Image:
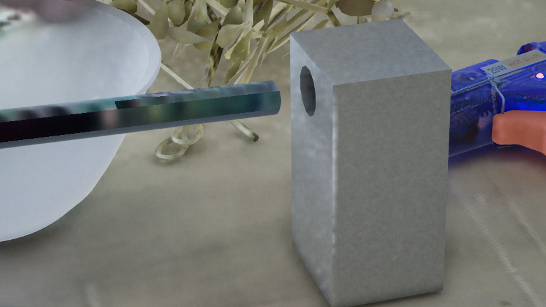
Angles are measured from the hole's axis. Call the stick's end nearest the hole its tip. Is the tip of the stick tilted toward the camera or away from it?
away
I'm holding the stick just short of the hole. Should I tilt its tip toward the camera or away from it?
Toward the camera.
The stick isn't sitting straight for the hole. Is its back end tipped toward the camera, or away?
Toward
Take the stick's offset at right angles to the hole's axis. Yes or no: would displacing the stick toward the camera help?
Yes
